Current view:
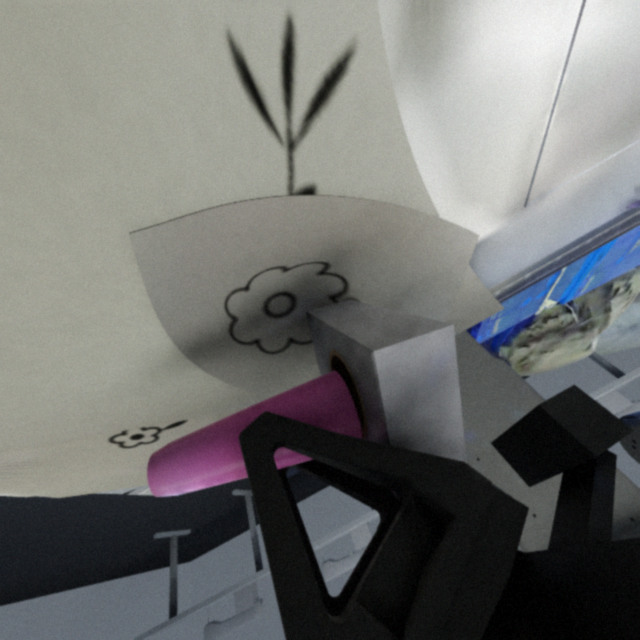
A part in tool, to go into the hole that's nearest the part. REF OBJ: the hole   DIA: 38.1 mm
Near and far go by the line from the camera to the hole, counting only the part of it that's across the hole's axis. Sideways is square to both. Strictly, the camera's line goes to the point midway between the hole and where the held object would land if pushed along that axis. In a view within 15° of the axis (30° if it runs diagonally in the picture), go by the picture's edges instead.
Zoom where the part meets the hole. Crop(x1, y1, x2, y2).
crop(120, 260, 460, 600)
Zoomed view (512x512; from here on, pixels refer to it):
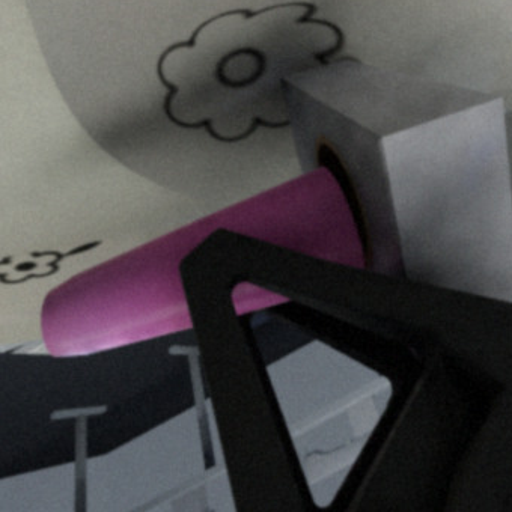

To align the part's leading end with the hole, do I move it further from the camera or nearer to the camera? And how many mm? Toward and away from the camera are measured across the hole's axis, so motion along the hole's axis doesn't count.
0 mm

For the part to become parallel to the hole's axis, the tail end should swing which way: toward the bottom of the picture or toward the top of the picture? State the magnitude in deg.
1° down
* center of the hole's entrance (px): [340, 199]
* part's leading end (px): [339, 221]
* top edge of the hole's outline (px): [319, 144]
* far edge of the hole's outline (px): [328, 204]
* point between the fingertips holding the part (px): [211, 263]
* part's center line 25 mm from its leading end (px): [265, 247]
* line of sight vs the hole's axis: 76°
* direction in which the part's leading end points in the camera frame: [0.94, -0.25, 0.23]
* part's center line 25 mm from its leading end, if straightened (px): [265, 249]
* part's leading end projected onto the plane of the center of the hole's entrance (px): [347, 218]
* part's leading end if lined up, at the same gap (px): [331, 202]
